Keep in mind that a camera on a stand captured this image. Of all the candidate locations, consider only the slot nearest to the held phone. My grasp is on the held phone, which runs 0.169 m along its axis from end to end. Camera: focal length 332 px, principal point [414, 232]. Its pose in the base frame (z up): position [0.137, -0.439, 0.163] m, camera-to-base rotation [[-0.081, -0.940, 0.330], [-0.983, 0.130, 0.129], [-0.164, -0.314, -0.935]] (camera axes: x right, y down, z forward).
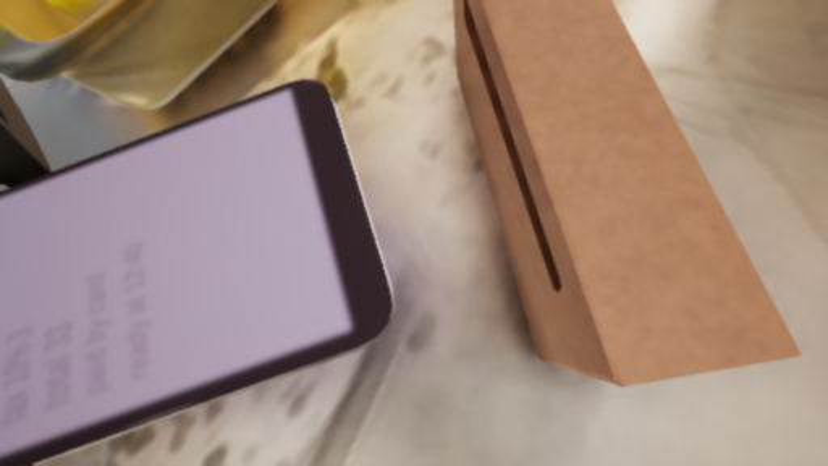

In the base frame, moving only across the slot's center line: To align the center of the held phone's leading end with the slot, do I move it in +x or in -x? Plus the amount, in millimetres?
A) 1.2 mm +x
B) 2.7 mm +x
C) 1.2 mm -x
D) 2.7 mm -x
B

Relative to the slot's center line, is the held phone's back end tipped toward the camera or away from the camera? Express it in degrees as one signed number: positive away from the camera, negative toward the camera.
-6

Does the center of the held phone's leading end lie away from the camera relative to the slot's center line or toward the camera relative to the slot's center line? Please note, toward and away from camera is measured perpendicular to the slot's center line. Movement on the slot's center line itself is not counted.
Away

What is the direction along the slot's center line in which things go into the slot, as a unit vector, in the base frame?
[0.10, -0.99, 0.00]

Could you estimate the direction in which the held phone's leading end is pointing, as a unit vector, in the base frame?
[0.24, -0.97, -0.03]

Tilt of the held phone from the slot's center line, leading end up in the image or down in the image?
Up

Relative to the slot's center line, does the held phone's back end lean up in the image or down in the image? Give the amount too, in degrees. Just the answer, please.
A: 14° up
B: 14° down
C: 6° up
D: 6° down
D

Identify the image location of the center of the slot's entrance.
[502, 125]

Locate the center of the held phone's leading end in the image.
[359, 184]

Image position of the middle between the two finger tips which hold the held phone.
[54, 300]

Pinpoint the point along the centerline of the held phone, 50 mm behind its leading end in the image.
[173, 253]

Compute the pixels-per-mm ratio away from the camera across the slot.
1.0

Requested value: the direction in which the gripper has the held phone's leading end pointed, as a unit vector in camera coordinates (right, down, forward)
[0.94, -0.34, -0.02]

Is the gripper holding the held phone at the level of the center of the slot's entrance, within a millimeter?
No

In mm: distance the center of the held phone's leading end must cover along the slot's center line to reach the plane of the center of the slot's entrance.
35.8 mm

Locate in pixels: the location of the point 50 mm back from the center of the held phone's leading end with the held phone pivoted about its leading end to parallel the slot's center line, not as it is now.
[177, 230]

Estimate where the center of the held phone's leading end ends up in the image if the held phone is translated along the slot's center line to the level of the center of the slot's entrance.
[503, 148]
